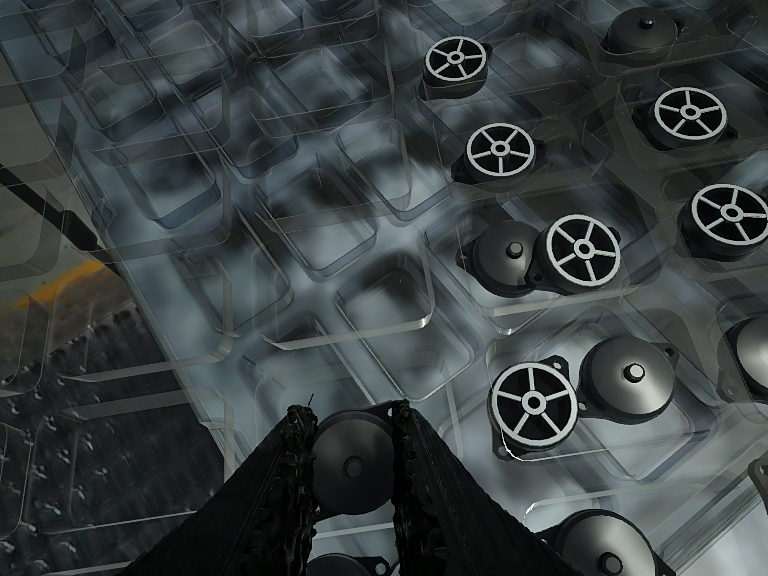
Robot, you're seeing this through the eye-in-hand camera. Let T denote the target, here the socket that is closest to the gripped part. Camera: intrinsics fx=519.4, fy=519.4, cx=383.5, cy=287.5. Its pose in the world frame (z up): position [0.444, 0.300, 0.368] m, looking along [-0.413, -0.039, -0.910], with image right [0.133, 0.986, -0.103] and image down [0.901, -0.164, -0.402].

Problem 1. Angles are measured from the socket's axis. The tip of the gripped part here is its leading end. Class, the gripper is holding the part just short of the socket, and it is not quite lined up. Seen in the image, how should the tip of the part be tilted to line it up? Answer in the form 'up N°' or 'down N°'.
down 19°

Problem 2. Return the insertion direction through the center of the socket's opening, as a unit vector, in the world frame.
[0.00, 0.00, -1.00]

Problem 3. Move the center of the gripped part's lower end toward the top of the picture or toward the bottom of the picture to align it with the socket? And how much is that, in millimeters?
Up, 7.9 mm

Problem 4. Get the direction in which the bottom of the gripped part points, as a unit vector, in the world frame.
[-0.34, -0.11, -0.94]

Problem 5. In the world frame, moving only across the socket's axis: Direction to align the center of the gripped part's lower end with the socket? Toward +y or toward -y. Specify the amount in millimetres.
+y, 0.7 mm

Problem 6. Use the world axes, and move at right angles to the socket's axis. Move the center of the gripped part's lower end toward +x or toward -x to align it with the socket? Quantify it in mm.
-x, 7.9 mm

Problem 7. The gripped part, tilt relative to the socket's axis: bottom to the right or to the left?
Left

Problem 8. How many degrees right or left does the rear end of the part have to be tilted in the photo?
9° left.

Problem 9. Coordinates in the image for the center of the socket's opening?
(357, 420)

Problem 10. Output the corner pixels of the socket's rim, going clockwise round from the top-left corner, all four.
(257, 375), (445, 344), (469, 472), (261, 503)

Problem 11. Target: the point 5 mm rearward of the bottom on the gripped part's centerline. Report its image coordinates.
(354, 464)

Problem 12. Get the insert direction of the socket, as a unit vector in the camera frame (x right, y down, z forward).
[0.10, 0.40, 0.91]

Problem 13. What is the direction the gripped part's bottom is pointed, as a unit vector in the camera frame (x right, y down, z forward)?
[-0.06, 0.09, 0.99]

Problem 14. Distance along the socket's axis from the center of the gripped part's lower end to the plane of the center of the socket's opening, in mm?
Unclear when looking along the axis: roughly 2 to 15 mm. A side view would settle it.

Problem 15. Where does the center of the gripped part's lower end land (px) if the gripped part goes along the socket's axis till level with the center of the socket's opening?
(358, 460)

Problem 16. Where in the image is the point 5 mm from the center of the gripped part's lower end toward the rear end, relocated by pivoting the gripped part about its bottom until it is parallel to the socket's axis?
(350, 454)

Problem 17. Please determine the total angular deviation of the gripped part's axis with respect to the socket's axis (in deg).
21°
